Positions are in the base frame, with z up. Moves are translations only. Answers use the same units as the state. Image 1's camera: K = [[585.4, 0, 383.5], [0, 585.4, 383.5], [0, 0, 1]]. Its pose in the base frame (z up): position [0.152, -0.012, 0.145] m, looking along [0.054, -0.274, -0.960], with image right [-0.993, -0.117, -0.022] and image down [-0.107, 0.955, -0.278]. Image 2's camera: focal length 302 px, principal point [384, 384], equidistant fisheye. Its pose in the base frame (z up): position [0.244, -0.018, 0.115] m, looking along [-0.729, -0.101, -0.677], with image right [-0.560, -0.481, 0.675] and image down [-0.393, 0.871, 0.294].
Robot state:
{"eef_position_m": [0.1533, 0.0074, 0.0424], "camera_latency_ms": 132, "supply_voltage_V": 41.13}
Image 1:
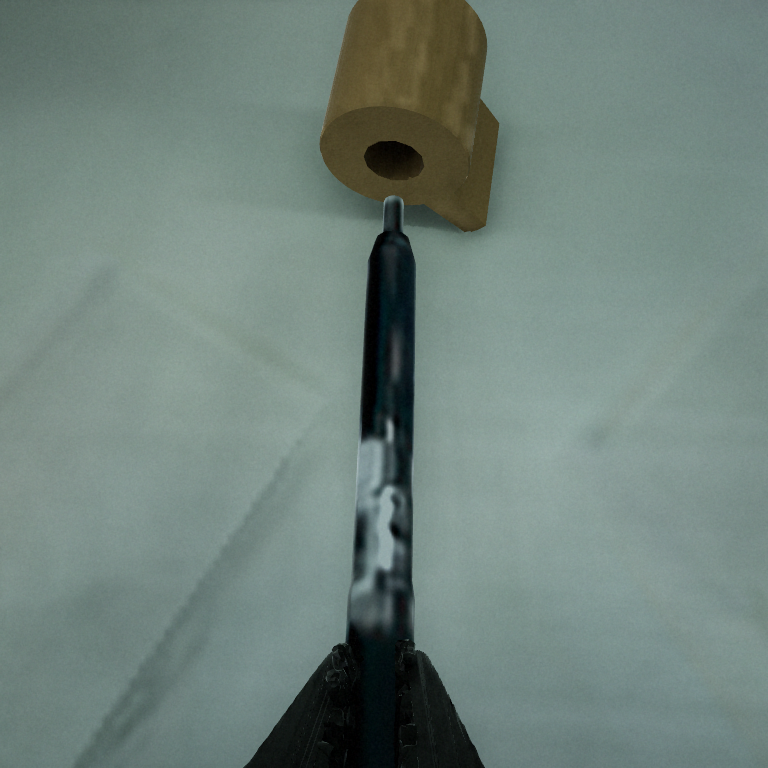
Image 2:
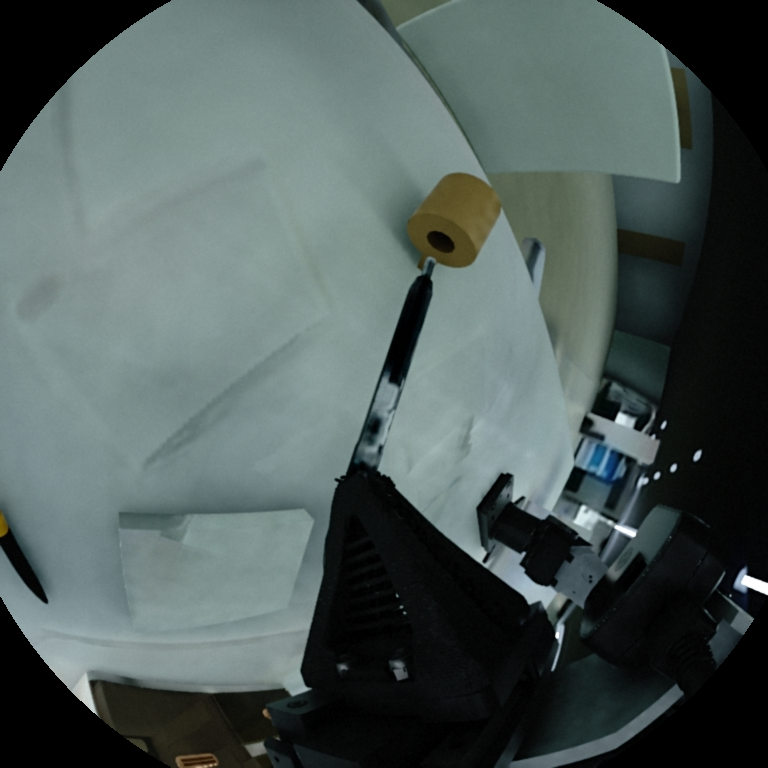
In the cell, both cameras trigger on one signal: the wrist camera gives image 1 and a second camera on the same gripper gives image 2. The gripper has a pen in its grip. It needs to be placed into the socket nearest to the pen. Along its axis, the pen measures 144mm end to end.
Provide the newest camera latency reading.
132 ms
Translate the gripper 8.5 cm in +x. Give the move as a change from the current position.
[0.0850, 0.0000, 0.0000]
